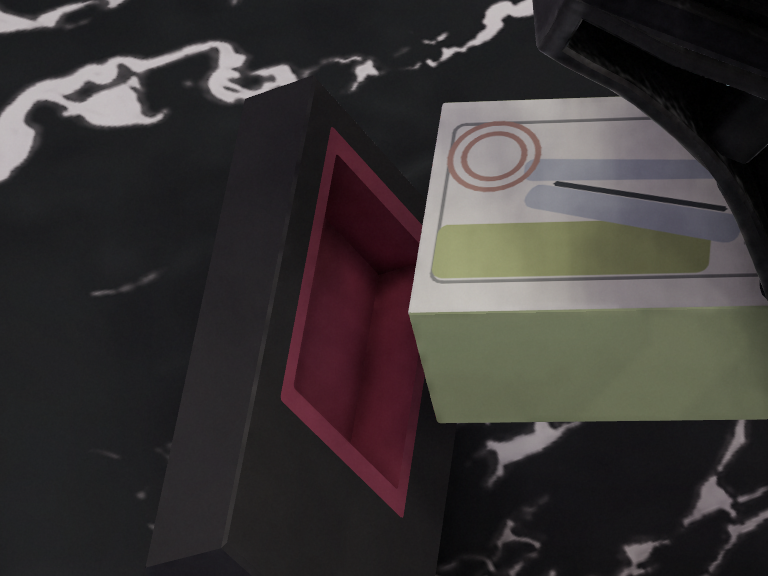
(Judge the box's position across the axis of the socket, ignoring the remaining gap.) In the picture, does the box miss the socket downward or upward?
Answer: It misses upward in the picture.

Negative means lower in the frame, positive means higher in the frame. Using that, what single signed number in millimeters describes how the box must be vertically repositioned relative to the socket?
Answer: -6.7 mm

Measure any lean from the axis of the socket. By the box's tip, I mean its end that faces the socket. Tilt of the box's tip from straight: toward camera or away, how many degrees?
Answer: Toward, 17°

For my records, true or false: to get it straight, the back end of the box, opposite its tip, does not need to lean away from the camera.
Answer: True

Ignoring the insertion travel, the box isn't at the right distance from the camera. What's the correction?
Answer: Move it farther from the camera.

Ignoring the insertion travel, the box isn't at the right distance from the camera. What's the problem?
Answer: It's too close to the camera.

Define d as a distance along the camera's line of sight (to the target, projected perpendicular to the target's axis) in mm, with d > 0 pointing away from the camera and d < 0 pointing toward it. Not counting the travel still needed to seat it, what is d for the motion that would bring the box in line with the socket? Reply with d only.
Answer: 7.7

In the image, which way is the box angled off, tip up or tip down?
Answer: Tip up

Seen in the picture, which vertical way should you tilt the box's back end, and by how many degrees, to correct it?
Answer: Up, 15°
